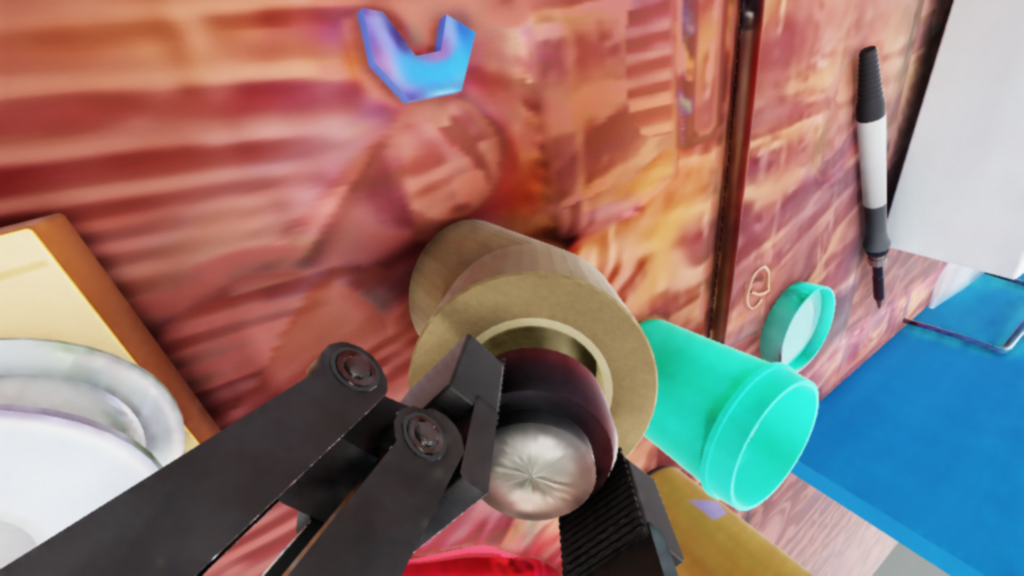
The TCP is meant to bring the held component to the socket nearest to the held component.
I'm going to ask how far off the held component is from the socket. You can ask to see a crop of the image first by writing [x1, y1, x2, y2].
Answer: [390, 270, 690, 570]
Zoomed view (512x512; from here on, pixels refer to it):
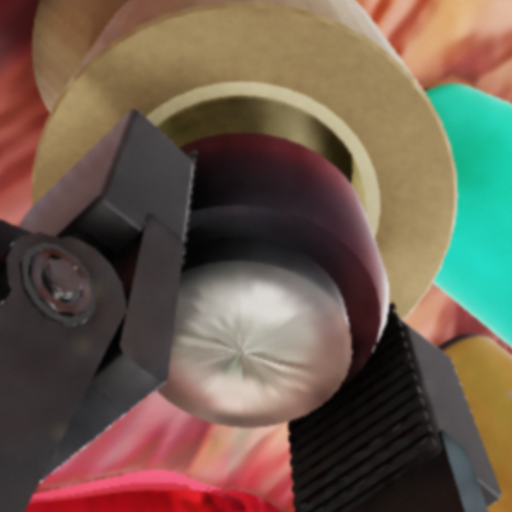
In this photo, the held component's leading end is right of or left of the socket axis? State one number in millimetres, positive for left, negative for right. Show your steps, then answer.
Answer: Leading end at [245, 237], socket at [241, 210]
Gap along the axis ≈ 6.0 mm
Pushed straight in, it lands at [244, 211]
Its miss has a component of 3.0 px right
Scale that way ≈ 7.91 px/mm
Offset = 3.0 / 7.91 = 0.4 mm
Answer: -0.4
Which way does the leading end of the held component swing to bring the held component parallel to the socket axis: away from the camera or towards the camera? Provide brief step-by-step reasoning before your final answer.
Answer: If it were straight, the held component would be seen about 33° from end-on
It's seen about 38° from end-on
Its rear end leans 38 - 33 = 5° away from the camera, so its leading end points towards the camera
Answer: away
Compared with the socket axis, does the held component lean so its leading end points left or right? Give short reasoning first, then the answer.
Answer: Leading end at [245, 237]
10 mm back along its center line: [243, 299]
If it were straight, that would be at [246, 291]
The difference has a component of 3.5 px left
At about 9.56 px/mm, that's 3.5 / 9.56 = 0.4 mm
Its rear end leans asin(0.4 / 10) = 2° that way, so its leading end points right
Answer: right
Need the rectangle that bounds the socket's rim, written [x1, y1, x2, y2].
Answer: [120, 95, 365, 314]
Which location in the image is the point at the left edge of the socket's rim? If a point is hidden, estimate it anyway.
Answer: [119, 211]
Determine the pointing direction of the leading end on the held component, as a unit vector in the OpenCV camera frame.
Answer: [0.07, -0.37, 0.92]
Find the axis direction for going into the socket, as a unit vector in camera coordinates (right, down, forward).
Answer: [0.04, -0.28, 0.96]
